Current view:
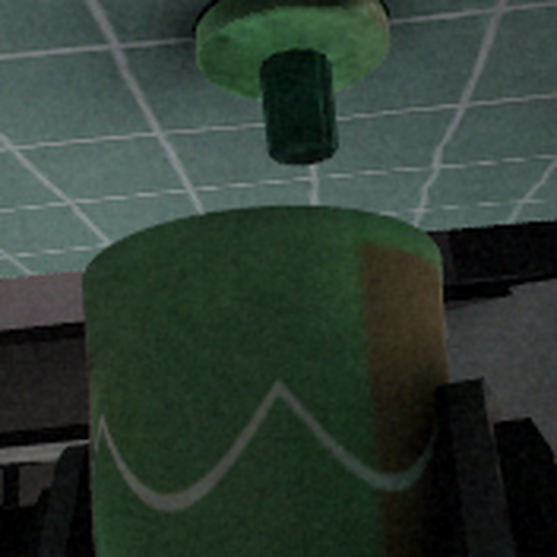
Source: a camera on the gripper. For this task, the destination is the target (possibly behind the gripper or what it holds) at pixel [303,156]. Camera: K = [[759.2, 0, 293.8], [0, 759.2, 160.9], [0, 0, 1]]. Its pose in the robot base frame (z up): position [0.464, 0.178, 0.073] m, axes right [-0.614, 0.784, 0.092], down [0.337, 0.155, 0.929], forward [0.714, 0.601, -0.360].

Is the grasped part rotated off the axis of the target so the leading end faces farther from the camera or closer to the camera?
farther
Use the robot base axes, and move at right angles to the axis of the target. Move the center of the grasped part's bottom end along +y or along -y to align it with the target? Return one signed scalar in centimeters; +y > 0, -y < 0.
0.91
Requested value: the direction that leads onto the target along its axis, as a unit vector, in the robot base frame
[0.00, 0.00, -1.00]
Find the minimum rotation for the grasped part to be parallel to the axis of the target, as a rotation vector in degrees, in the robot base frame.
[-4, 4, 0]
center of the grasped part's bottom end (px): (263, 274)
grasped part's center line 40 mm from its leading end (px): (282, 532)
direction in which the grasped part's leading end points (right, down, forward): [-0.09, -0.89, 0.45]
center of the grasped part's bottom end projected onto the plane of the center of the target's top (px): (253, 154)
